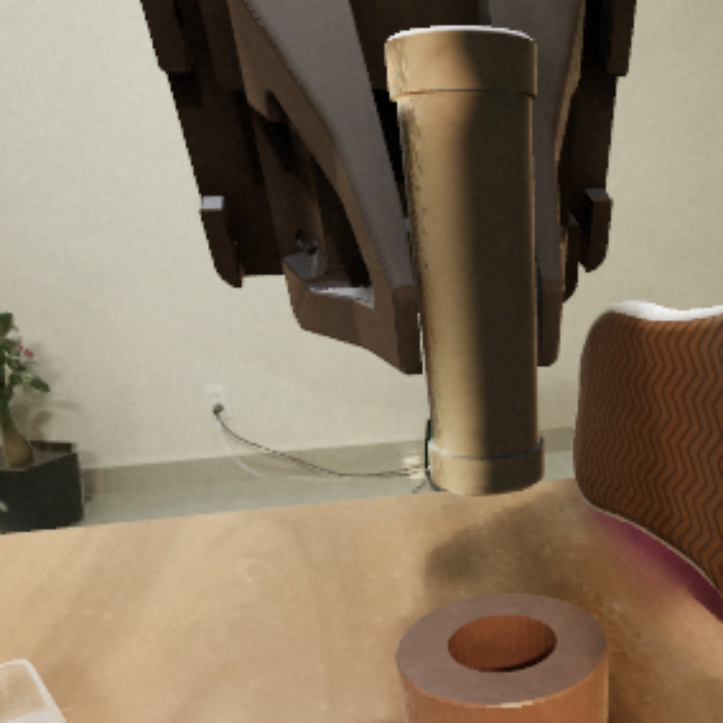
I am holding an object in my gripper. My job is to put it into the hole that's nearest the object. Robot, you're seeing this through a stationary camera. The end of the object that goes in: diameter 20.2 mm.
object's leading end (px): (488,477)
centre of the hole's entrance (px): (502,641)
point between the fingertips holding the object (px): (481,332)
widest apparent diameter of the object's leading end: 113 px
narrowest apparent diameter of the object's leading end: 38 px
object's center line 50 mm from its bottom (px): (467,145)
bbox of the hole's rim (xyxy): [447, 614, 556, 672]
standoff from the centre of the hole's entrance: 33.6 mm
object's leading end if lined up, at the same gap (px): (491,480)
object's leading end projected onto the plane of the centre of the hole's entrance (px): (499,637)
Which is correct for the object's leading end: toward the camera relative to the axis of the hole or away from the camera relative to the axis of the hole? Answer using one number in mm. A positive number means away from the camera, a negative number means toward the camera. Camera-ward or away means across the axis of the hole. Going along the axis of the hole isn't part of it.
1.6
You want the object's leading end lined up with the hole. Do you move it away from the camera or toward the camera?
toward
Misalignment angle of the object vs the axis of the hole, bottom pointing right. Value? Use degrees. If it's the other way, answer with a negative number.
0
